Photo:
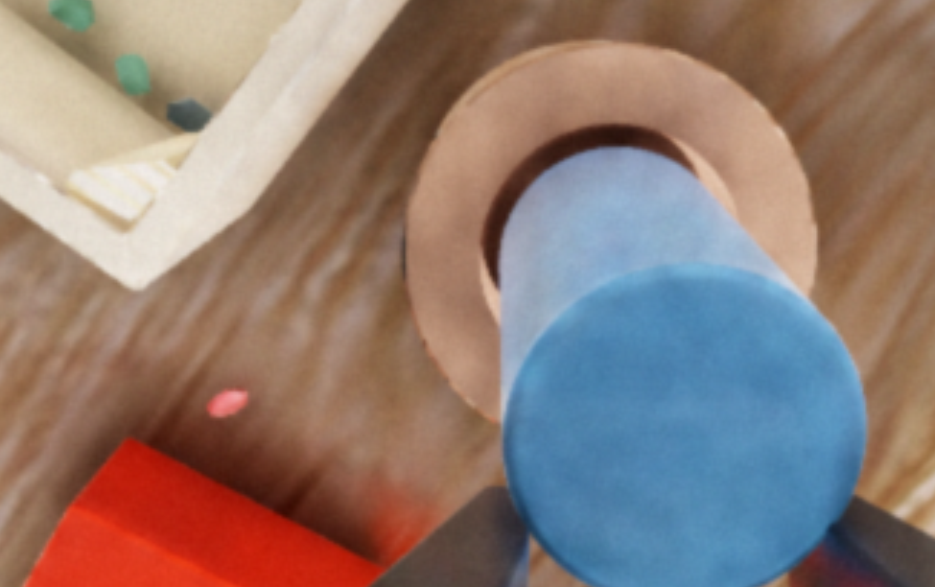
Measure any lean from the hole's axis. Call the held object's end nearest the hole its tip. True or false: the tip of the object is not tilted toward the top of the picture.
False
